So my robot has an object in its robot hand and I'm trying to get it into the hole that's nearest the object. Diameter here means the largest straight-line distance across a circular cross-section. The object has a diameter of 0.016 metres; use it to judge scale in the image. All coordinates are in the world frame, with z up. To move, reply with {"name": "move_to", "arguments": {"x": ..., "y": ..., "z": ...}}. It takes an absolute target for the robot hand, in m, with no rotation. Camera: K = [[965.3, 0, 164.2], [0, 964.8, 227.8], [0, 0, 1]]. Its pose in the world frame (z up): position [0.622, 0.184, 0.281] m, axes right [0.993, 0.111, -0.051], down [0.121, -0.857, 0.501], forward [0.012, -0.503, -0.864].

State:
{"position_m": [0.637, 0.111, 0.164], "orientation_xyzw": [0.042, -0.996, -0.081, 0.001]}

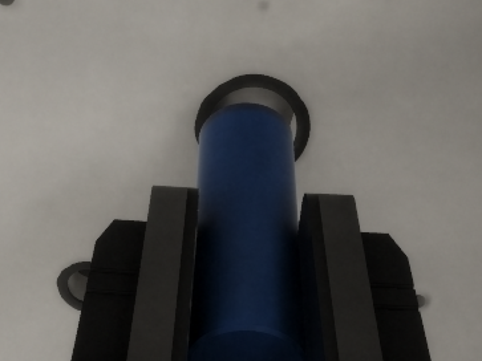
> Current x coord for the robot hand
0.637 m
